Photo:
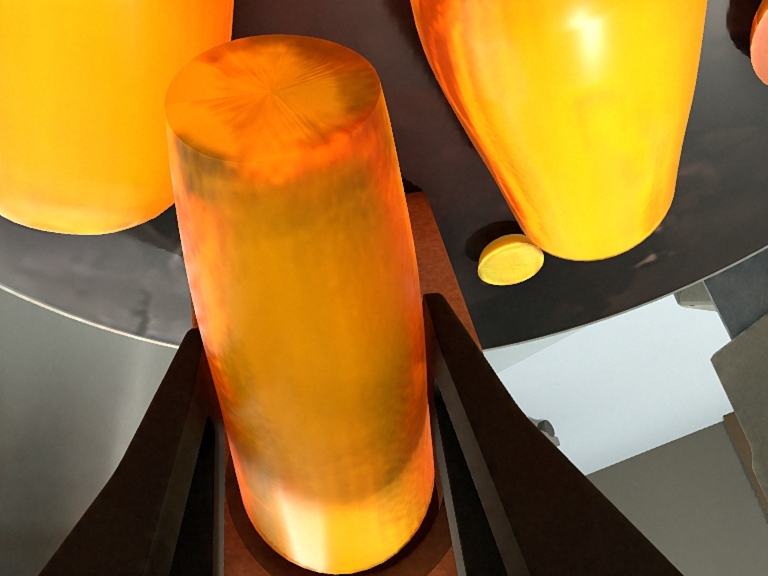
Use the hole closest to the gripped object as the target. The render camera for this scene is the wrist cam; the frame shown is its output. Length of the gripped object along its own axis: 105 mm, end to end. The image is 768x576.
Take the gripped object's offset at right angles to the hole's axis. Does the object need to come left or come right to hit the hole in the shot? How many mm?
Right, 2.4 mm
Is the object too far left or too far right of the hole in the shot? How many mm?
Left, 2.4 mm
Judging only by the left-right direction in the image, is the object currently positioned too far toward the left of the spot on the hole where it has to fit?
Yes
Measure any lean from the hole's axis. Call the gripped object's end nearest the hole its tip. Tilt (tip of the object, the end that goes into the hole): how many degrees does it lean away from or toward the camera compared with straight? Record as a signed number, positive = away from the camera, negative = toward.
-2°
